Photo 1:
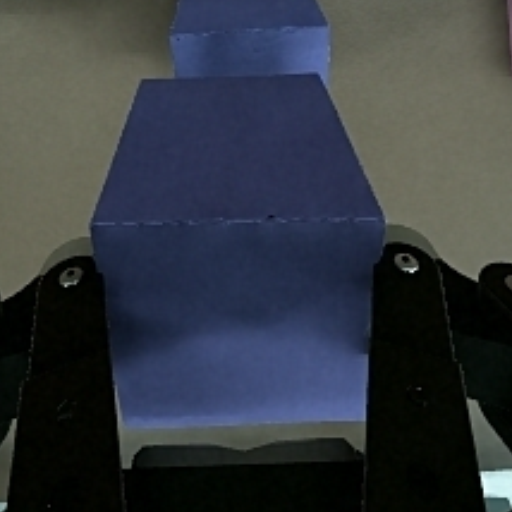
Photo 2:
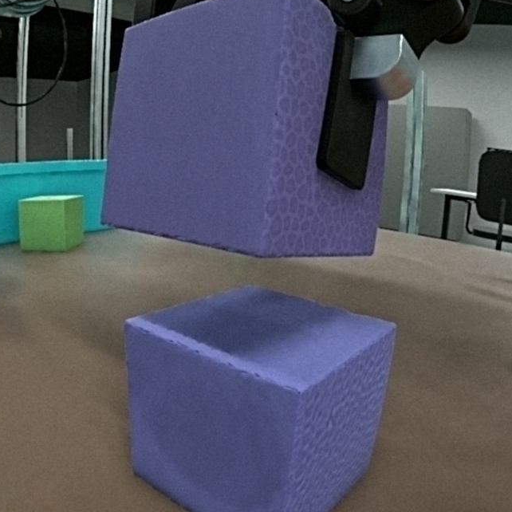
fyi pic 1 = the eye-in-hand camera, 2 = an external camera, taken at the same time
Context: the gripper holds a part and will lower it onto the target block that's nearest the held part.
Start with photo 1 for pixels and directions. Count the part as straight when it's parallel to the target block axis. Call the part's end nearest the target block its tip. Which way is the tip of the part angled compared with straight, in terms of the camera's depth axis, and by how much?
Away from the camera, 7°
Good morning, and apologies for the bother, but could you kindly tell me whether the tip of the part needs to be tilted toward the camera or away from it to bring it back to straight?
Toward
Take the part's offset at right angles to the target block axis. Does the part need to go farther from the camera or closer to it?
Closer to the camera, by 3 mm.
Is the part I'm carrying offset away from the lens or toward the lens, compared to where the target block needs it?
It's offset away from the lens.
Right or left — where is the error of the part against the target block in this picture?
Left
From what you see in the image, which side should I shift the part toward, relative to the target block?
The right
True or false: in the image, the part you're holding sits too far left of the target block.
True
